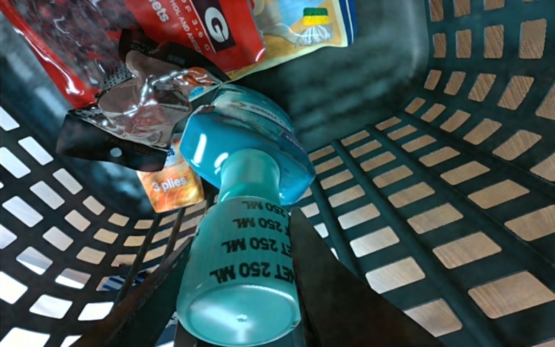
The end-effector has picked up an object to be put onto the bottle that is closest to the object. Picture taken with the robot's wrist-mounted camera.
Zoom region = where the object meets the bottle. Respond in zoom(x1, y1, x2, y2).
zoom(130, 97, 380, 347)
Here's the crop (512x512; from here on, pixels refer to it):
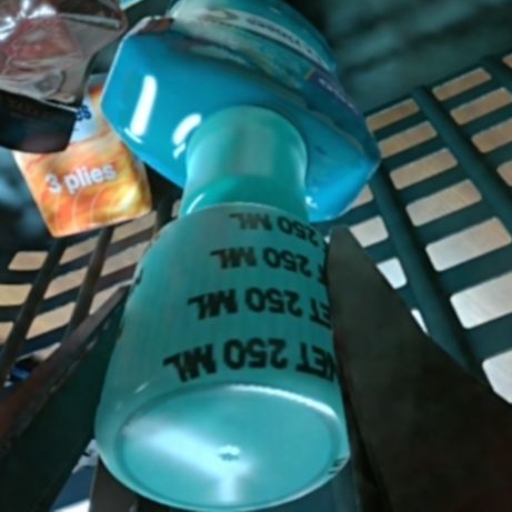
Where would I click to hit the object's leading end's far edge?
(237, 345)
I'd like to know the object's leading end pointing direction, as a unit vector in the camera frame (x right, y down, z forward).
[-0.06, -0.49, 0.87]
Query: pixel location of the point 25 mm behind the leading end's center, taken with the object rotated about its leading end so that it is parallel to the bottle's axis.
(234, 420)
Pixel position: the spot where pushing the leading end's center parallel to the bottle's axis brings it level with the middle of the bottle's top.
(242, 248)
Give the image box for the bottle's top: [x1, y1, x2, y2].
[175, 179, 310, 288]
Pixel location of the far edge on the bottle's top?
(241, 288)
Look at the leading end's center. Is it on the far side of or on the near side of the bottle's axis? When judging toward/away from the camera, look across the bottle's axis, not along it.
Far side
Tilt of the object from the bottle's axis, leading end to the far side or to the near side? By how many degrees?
Near side, 2 degrees
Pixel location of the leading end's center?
(240, 279)
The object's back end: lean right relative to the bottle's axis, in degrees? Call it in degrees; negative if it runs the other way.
-1
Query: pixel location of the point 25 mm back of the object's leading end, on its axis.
(231, 425)
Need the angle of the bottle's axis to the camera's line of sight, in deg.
37 degrees
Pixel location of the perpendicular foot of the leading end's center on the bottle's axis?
(242, 267)
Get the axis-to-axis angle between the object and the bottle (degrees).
2 degrees
